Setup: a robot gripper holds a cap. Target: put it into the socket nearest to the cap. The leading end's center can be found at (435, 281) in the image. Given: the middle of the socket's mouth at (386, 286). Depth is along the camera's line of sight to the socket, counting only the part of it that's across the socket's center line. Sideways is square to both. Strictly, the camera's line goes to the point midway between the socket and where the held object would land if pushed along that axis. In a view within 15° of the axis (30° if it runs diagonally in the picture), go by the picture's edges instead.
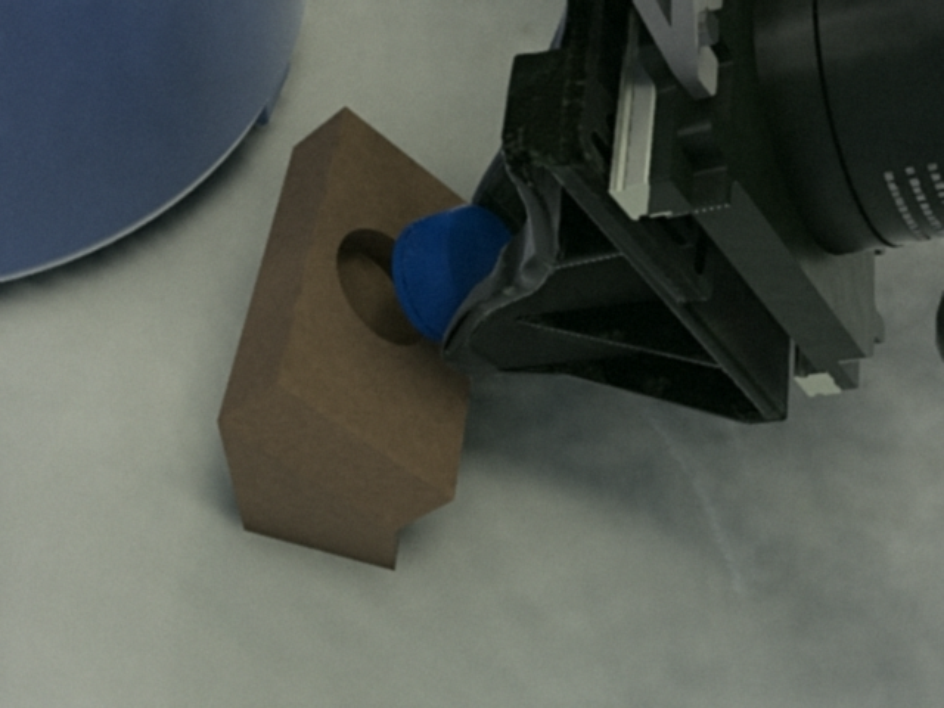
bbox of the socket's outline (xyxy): [336, 228, 434, 345]
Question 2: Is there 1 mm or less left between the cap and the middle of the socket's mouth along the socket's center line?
no
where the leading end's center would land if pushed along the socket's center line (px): (409, 298)
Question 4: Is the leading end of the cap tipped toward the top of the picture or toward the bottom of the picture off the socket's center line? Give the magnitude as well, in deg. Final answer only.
up, 12 deg
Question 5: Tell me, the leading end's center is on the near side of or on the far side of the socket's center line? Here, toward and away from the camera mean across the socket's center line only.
far side
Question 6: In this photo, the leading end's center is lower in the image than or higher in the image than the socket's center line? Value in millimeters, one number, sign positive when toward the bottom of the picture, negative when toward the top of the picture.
+5.1
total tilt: 13 deg
